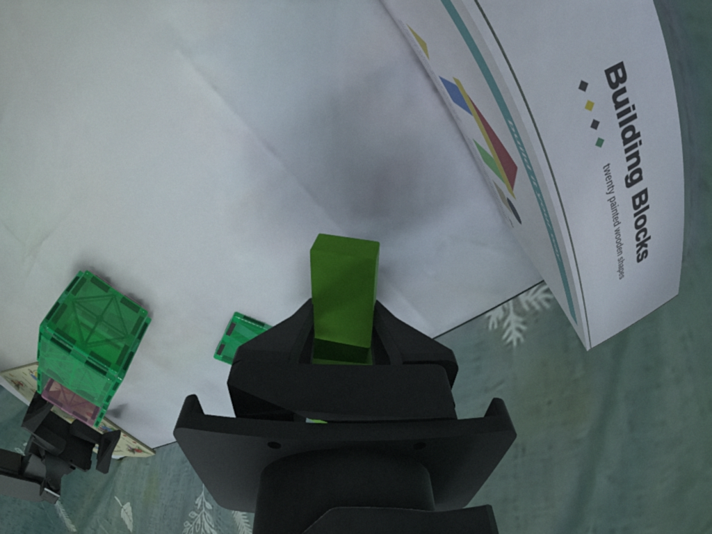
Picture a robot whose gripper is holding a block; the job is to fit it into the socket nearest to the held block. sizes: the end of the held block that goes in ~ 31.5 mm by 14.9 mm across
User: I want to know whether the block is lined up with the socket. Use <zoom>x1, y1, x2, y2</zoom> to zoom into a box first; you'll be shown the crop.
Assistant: <zoom>260, 220, 480, 440</zoom>
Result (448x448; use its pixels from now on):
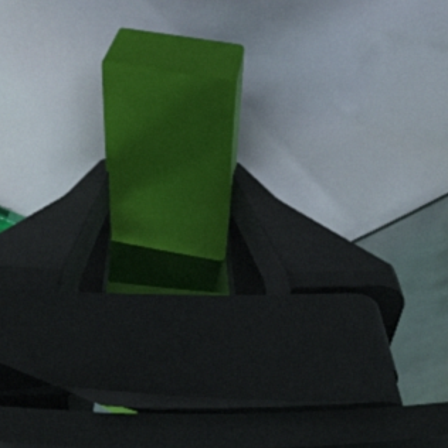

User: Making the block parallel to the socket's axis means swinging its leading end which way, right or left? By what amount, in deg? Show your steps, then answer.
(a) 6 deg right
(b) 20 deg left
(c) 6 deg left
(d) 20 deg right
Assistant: Leading end at [171, 231]
50 mm back along its center line: [182, 82]
If it were straight, that would be at [207, 83]
The difference has a component of 24.5 px left
At about 4.47 px/mm, that's 24.5 / 4.47 = 5.5 mm
Its tail end leans asin(5.5 / 50) = 6° that way, so its leading end points right
Answer: c

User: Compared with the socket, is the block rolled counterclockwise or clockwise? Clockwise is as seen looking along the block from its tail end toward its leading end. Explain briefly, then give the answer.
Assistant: Across its leading end, its midline runs from [116, 221] to [228, 241]
Matched to the socket, that would run from [114, 229] to [228, 233]
So it's rolled about 11° clockwise
Answer: clockwise

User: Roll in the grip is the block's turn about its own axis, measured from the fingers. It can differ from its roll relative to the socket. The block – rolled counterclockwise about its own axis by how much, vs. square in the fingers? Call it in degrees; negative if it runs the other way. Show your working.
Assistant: Across its leading end, its midline runs from [116, 221] to [228, 241]
Square in the fingers, that would run from [114, 229] to [228, 233]
So it's rolled about 12° clockwise
Answer: -12

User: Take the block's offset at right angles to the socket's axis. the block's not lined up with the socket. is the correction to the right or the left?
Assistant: to the right

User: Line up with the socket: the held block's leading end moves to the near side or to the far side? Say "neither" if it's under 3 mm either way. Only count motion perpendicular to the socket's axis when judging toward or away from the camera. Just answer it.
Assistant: far side

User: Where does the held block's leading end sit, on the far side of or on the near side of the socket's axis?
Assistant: near side

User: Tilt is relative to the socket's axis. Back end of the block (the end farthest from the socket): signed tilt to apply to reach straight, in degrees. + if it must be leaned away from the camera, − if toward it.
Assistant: 2°

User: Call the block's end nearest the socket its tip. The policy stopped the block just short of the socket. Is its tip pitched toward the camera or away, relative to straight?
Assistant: Its tip is pitched away from the camera.
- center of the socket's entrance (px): [170, 261]
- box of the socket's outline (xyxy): [107, 229, 232, 294]
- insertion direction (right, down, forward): [-0.18, 0.78, 0.59]
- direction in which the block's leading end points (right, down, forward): [-0.07, 0.79, 0.61]
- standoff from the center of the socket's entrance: 24.1 mm
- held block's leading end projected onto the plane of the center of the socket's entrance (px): [158, 285]
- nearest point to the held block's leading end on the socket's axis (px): [184, 207]
